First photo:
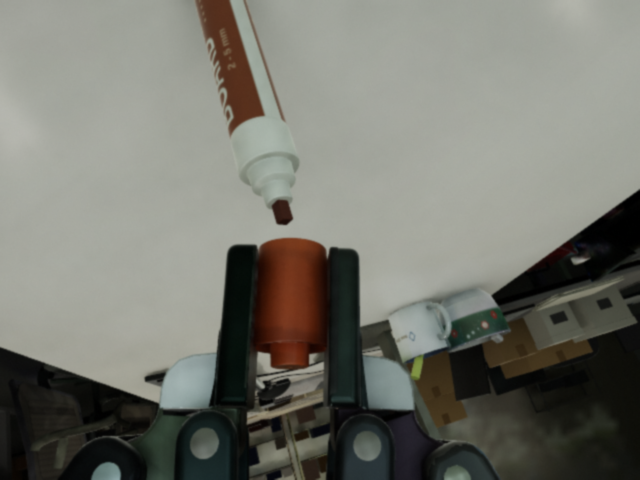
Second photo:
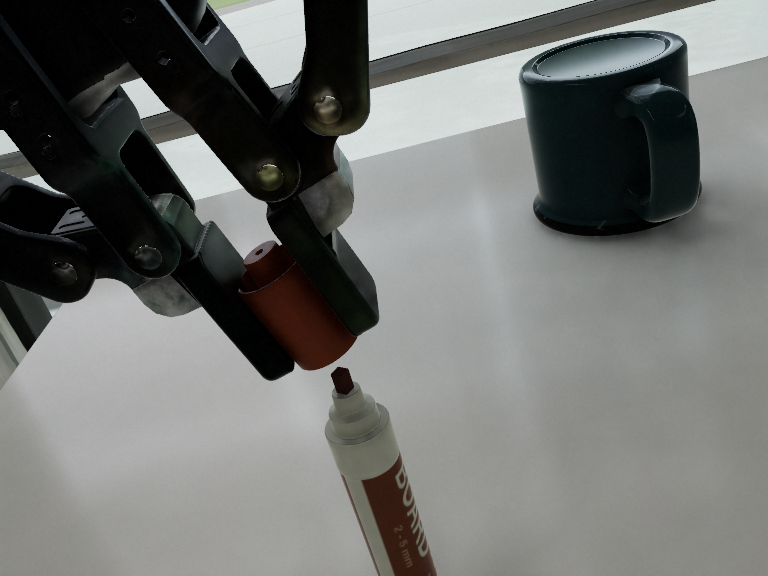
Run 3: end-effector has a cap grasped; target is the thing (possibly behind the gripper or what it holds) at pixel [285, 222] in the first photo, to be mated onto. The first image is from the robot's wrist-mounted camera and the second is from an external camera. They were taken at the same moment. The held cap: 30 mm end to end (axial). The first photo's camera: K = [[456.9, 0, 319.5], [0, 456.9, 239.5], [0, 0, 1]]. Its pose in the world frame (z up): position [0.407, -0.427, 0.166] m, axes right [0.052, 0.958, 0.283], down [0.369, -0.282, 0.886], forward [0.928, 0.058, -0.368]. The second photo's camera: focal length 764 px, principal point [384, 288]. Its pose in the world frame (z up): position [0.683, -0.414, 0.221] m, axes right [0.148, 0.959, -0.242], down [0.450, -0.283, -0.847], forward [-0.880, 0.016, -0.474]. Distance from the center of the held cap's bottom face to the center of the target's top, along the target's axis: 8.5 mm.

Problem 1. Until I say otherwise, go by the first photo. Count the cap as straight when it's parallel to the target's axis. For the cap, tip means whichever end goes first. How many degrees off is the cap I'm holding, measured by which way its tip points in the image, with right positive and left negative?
16°
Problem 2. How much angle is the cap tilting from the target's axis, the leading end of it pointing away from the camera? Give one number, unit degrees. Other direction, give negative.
+1
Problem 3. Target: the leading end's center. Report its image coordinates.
[292, 250]
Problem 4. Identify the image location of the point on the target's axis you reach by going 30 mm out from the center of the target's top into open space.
[316, 327]
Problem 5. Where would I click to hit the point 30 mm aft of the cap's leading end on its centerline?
[289, 366]
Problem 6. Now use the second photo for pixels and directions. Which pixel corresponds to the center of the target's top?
[339, 370]
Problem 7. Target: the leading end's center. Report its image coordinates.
[329, 344]
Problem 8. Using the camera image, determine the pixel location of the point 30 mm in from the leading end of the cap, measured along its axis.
[259, 252]
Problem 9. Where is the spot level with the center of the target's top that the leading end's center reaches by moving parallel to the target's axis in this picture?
[338, 371]
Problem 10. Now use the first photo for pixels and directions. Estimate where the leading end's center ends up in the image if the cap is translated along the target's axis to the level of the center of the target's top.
[284, 222]
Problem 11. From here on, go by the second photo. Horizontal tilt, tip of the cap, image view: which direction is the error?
Right
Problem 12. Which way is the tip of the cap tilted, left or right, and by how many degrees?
Right, 16 degrees
